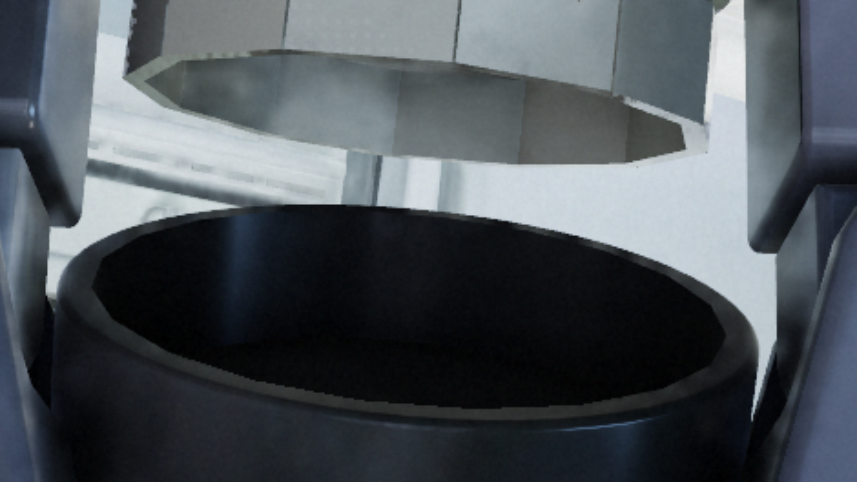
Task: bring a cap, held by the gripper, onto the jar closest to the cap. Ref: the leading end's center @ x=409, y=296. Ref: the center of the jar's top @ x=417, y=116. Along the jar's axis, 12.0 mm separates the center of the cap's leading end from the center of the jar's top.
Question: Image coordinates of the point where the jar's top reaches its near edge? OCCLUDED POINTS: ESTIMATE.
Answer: x=423, y=59
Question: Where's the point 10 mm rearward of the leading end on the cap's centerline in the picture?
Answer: x=395, y=444
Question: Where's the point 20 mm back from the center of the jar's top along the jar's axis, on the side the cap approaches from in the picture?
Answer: x=382, y=422
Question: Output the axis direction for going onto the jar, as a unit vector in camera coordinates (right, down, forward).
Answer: [0.11, -0.98, 0.18]
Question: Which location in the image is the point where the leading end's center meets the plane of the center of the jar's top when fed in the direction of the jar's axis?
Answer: x=429, y=112
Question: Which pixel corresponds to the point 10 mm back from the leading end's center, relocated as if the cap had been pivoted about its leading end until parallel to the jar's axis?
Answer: x=391, y=454
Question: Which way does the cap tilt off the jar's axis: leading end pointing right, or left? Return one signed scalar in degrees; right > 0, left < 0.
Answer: -1
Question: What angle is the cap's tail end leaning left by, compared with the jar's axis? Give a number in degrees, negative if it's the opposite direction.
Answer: -1
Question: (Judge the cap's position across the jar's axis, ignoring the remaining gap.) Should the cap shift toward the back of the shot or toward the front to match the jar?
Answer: Toward the back
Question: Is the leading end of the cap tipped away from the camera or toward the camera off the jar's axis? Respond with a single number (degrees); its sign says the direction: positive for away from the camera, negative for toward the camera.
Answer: -22
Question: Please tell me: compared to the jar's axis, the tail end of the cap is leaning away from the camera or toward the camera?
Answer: Away
